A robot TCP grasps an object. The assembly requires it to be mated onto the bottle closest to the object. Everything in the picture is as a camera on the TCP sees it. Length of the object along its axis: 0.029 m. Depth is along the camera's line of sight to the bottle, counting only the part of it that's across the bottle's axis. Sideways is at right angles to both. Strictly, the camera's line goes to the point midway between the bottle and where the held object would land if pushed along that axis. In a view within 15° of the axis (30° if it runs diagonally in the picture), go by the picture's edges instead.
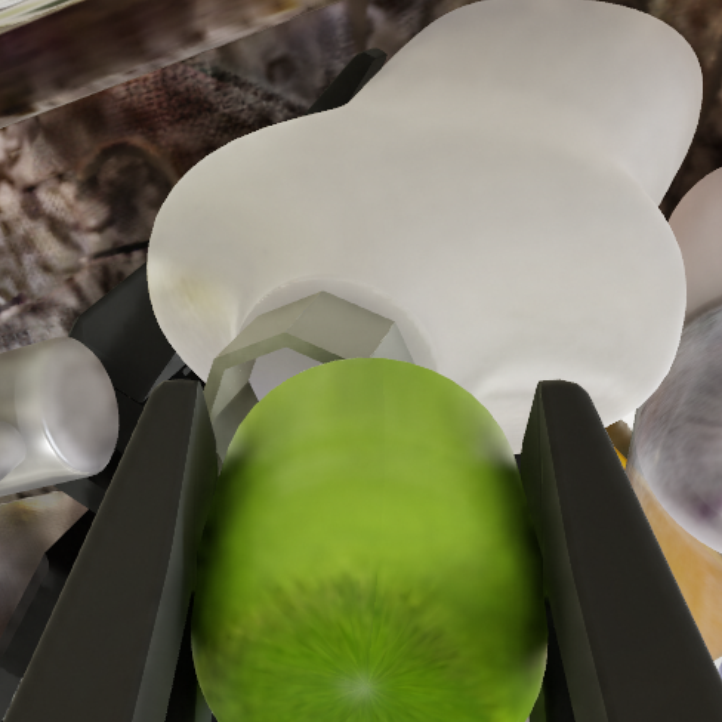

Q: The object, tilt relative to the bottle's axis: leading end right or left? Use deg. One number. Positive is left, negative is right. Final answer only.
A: 10
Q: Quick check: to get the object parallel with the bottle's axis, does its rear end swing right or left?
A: left
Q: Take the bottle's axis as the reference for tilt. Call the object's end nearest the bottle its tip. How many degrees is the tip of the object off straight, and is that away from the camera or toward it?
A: 10°, away from the camera
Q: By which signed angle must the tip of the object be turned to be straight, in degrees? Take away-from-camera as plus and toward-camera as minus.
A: -10°
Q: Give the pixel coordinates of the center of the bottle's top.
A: (292, 435)
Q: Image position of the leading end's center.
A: (369, 496)
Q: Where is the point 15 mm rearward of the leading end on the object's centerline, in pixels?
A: (368, 579)
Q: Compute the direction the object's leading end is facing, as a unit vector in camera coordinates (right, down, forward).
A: [0.07, -0.27, 0.96]
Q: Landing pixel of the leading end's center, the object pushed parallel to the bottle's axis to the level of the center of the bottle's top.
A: (393, 449)
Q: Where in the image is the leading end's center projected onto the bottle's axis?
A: (260, 479)
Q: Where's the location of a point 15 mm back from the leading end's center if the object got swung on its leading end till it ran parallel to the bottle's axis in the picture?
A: (321, 586)
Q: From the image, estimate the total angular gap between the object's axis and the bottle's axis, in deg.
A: 14 degrees
